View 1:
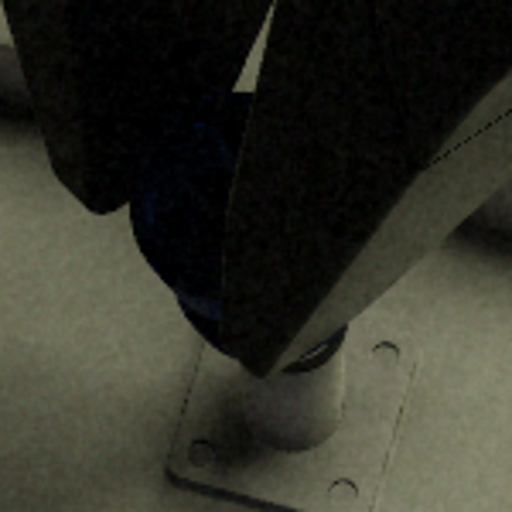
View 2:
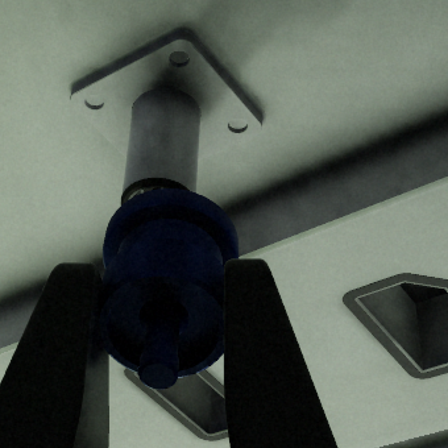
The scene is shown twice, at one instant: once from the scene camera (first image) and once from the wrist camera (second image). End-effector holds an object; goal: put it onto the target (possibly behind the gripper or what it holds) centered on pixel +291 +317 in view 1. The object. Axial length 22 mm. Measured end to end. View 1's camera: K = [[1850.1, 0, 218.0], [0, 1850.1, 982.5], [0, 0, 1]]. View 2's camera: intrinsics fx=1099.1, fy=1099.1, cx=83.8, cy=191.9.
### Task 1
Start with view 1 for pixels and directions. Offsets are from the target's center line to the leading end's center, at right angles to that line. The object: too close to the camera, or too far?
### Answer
Too far
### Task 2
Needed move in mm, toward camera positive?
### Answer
1.4 mm
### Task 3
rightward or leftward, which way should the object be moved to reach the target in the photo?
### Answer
rightward
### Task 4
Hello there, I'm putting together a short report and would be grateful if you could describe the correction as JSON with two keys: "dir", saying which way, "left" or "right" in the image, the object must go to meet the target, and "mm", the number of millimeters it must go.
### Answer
{"dir": "right", "mm": 1.2}
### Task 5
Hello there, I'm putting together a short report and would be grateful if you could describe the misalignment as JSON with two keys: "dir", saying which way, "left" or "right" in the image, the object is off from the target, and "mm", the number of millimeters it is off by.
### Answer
{"dir": "left", "mm": 1.2}
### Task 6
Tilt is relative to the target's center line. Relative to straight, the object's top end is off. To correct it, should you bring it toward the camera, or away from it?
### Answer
away
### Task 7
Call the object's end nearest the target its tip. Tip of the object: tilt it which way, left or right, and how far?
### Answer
12° to the left
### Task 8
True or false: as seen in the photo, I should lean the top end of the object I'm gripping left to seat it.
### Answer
False
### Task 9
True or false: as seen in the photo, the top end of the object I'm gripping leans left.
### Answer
True
